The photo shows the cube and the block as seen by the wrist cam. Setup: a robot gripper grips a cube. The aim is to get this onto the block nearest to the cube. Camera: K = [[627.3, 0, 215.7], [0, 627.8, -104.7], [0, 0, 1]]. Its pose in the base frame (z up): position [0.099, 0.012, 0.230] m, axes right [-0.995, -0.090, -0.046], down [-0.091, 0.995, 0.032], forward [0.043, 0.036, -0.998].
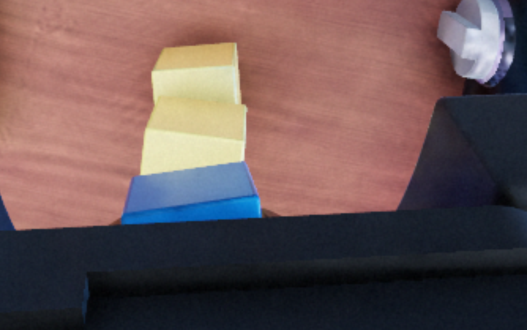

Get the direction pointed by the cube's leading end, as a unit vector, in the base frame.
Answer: [0.09, 0.21, -0.97]

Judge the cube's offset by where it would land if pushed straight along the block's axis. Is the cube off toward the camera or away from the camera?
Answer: toward the camera

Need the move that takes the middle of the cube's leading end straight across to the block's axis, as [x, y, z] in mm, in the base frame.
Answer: [3.6, 3.4, 0.0]

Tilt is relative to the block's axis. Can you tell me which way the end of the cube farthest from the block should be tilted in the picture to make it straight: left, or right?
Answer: Left

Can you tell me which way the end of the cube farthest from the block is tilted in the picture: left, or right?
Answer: Right

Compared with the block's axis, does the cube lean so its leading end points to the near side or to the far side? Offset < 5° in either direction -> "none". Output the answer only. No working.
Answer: far side

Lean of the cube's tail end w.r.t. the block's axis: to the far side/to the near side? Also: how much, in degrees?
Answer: near side, 12.3°

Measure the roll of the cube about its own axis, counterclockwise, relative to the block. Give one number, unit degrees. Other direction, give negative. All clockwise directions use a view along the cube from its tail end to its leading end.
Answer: 11.9

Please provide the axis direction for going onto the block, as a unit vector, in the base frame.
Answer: [0.00, 0.00, -1.00]
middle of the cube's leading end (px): [195, 227]
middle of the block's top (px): [190, 182]
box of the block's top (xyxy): [134, 128, 246, 236]
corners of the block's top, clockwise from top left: [142, 128], [246, 139], [237, 236], [134, 224]
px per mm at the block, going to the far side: 3.3
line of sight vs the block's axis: 26.8°
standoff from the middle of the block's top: 29.2 mm
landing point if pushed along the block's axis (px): [203, 172]
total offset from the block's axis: 5.0 mm
